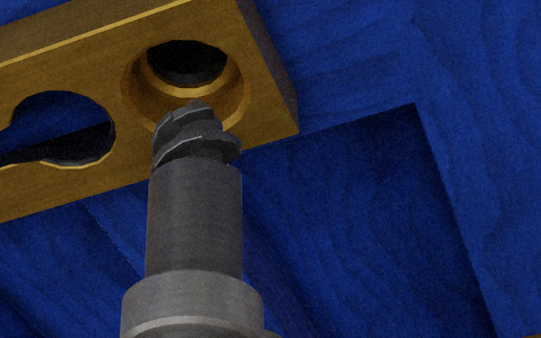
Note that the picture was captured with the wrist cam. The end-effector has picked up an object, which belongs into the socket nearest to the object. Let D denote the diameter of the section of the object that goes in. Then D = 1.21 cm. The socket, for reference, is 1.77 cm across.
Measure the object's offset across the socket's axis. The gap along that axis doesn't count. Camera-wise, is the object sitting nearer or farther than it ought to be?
nearer
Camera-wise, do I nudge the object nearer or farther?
farther
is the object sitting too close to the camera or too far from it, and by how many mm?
too close to the camera, 9 mm
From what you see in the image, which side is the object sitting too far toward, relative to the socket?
The right
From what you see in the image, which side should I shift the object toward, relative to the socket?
The left
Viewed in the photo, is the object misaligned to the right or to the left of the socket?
Right
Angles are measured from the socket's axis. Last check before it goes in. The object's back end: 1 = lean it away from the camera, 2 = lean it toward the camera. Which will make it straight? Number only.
2
